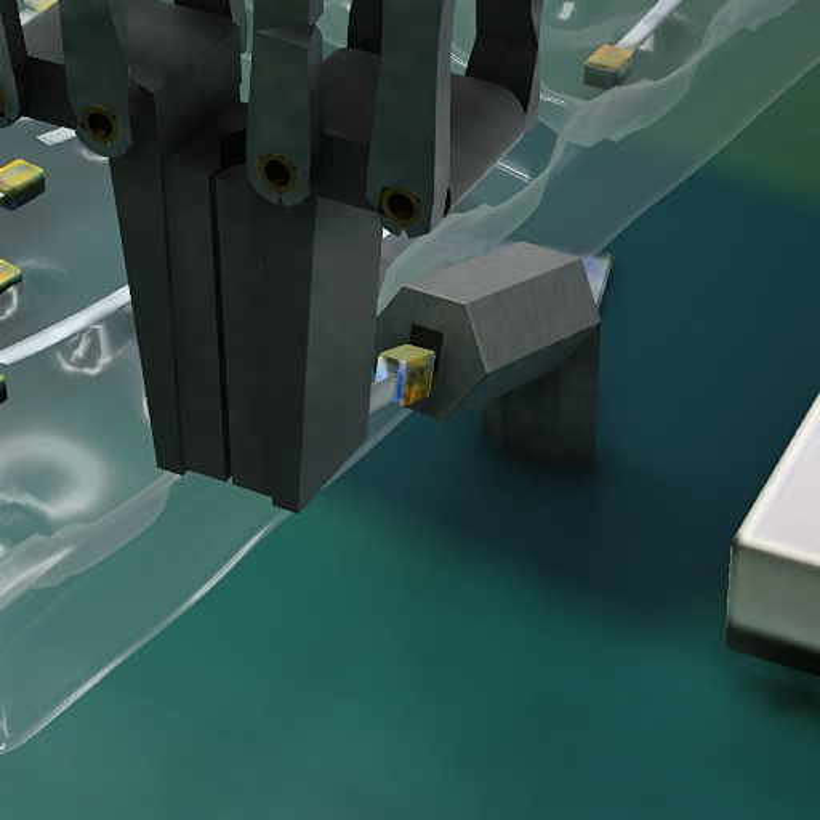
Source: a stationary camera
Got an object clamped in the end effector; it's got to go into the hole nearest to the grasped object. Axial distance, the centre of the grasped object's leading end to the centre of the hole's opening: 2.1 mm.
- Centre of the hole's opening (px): [423, 353]
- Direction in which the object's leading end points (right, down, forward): [0.44, -0.17, 0.88]
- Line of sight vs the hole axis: 29.0°
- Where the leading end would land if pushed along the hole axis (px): [424, 367]
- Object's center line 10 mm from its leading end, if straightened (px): [393, 381]

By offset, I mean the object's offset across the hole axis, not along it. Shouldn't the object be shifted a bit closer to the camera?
Yes

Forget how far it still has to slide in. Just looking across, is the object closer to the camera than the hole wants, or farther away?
farther away

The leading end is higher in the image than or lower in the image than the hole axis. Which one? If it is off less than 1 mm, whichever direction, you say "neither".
Lower

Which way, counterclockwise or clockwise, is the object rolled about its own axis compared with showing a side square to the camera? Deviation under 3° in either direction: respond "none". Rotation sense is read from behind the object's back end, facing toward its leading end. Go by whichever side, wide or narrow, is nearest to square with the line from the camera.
Clockwise

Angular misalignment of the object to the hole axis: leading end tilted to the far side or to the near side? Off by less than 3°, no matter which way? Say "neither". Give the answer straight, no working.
neither
